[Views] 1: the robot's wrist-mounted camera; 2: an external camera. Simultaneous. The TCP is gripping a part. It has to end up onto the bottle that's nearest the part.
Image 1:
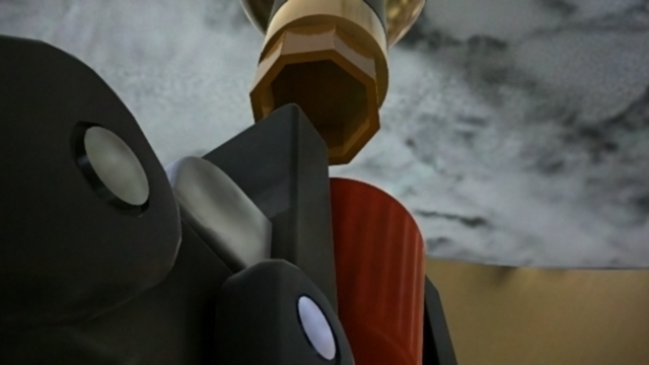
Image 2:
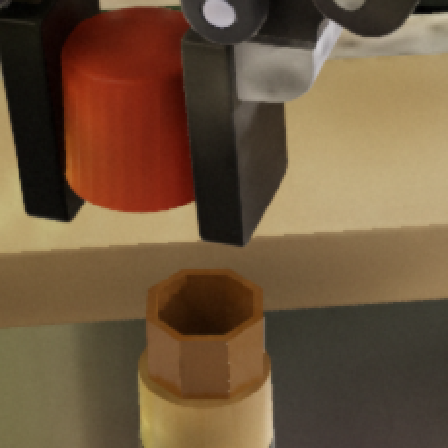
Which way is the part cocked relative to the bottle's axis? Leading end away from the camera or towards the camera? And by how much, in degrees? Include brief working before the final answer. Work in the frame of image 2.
Leading end at (142, 170)
20 mm back along its center line: (136, 53)
If it were straight, that would be at (136, 57)
The difference has a component of 3.9 px away from the camera
At about 3.81 px/mm, that's 3.9 / 3.81 = 1.0 mm
Its tail end leans asin(1.0 / 20) = 3° that way, so its leading end points towards the camera
Answer: Towards, 3°

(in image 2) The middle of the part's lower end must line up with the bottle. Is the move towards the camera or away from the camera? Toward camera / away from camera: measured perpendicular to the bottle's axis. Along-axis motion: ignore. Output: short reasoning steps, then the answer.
Image 2: leading end at (142, 170), bottle at (204, 303)
Image 1: leading end at (332, 257), bottle at (315, 112)
Let g be the gap along the axis, d the offset away from image 2's camera, and s the offset to the right in image 2
s ≈ -8.4 mm
In image 2 it looks 20.1 mm out along the axis: 0.78 g + 0.63 d + 0.01 s = 20.1
In image 1 it looks 17.5 mm out along the axis: 0.4 g + 0.8 d - 0.44 s = 17.5
Solving: g = 20.0 mm, d = 7.2 mm
Answer: Towards
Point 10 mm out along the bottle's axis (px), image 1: (312, 143)
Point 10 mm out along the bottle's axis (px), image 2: (202, 251)
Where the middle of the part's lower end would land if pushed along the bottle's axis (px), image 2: (147, 277)
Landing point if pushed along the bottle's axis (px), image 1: (335, 178)
